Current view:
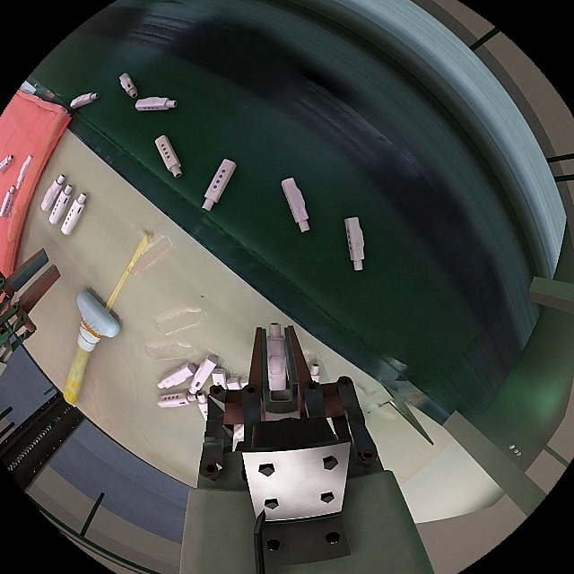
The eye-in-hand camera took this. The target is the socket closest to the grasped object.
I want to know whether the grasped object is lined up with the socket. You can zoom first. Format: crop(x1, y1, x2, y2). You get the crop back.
crop(240, 320, 340, 420)
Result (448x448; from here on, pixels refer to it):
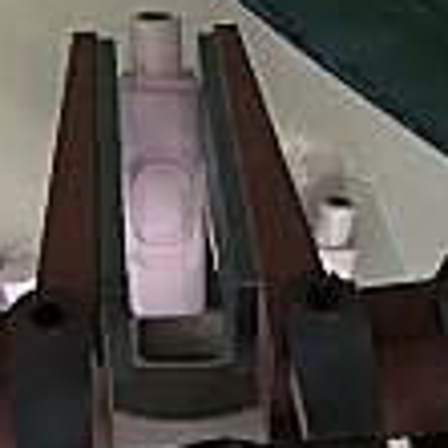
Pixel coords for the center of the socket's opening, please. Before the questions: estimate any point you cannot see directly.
(181, 337)
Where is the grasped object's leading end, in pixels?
(168, 301)
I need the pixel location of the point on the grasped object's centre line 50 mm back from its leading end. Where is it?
(156, 54)
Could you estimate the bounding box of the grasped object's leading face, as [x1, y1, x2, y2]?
[131, 283, 206, 319]
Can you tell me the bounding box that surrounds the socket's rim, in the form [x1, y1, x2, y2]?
[135, 313, 228, 362]
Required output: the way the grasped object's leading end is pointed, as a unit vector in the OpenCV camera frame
[0.03, 0.99, 0.12]
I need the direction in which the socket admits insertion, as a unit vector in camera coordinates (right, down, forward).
[0.01, 0.99, 0.16]
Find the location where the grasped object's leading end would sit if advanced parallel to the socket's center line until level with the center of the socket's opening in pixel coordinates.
(169, 320)
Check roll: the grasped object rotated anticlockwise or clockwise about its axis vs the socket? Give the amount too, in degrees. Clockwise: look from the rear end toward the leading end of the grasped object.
0°
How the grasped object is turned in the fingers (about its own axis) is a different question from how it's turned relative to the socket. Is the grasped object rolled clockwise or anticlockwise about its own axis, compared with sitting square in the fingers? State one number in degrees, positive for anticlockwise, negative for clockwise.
-3
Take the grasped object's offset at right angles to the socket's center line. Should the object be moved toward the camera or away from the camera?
toward the camera
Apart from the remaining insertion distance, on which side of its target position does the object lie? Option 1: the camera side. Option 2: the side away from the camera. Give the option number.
2
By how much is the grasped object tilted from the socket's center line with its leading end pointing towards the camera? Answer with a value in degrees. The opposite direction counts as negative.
+2
